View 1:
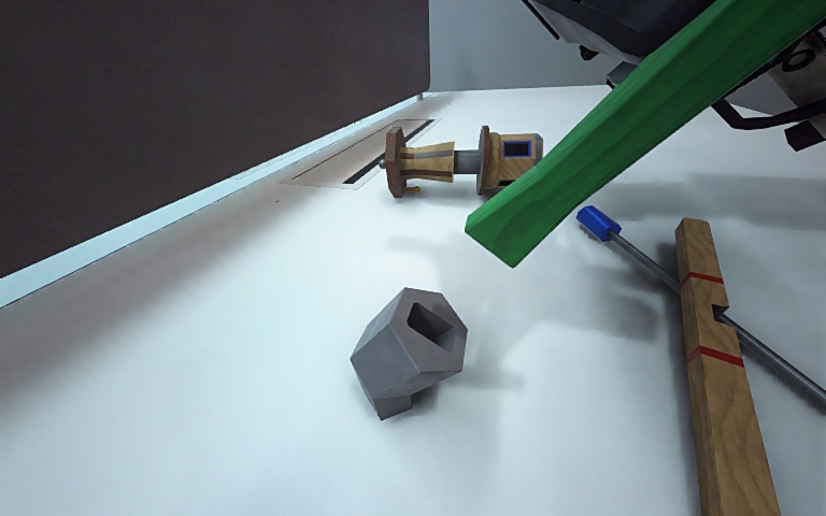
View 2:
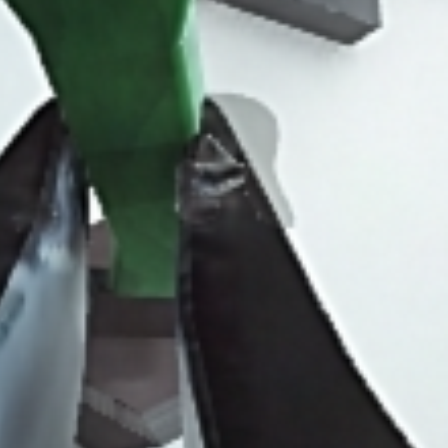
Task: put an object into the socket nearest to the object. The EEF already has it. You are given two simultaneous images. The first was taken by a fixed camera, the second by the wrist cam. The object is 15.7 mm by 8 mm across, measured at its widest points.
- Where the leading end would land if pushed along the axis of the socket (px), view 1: (417, 305)
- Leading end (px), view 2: (181, 265)
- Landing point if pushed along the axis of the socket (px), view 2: (199, 330)
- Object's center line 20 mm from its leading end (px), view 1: (561, 180)
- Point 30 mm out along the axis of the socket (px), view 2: (118, 239)
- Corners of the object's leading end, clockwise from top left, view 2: (112, 229), (253, 232), (253, 300), (109, 296)
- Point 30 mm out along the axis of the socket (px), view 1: (502, 277)
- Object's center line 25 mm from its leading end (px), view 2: (162, 196)
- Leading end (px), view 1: (488, 243)
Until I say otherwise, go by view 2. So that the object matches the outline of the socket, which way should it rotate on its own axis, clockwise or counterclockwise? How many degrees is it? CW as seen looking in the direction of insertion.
1° counterclockwise
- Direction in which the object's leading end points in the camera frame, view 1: [-0.53, 0.58, 0.62]
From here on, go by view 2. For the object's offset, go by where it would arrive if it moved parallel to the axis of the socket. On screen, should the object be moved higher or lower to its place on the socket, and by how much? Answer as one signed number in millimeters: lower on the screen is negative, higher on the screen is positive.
+3.5 mm
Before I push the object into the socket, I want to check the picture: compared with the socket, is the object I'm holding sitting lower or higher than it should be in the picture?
lower
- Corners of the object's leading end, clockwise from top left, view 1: (465, 216), (511, 253), (512, 271), (461, 232)
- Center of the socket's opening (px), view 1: (432, 326)
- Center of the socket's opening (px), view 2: (143, 302)
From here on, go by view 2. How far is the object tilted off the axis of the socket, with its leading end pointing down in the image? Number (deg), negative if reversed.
-1
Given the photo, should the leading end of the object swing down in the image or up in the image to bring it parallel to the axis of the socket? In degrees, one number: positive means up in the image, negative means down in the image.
-1
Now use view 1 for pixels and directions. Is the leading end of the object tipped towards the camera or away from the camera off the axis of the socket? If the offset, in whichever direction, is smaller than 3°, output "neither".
neither
